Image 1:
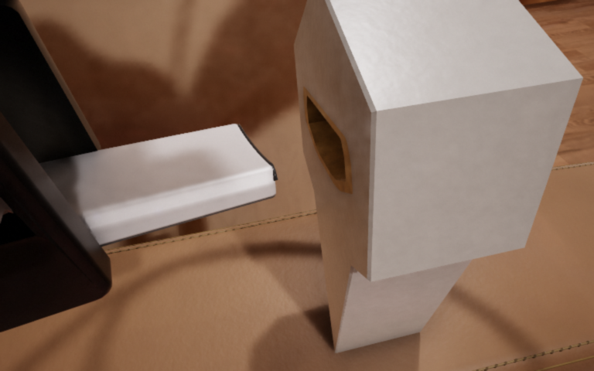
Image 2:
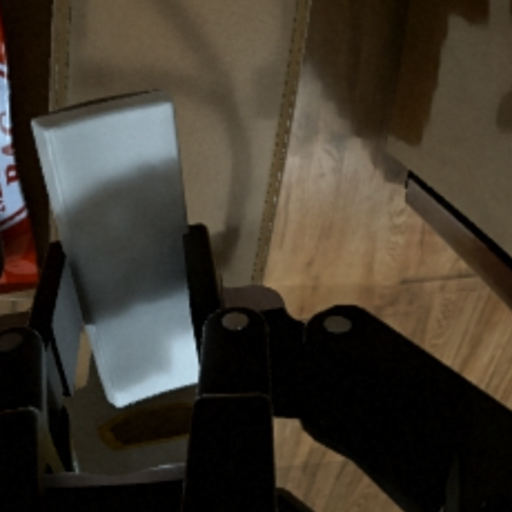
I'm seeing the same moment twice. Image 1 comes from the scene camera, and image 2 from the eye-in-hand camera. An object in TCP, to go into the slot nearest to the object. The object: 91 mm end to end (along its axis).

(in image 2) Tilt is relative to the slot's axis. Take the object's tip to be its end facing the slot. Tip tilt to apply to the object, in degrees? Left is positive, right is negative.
+11°
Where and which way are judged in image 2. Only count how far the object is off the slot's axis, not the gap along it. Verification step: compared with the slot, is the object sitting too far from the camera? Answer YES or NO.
NO
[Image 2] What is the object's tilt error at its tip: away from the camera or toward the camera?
The tip is off by 7° away from the camera.
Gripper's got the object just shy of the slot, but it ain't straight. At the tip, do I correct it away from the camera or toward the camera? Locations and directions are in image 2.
Toward
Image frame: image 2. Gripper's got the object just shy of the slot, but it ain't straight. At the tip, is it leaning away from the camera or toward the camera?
Away
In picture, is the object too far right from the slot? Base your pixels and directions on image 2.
No
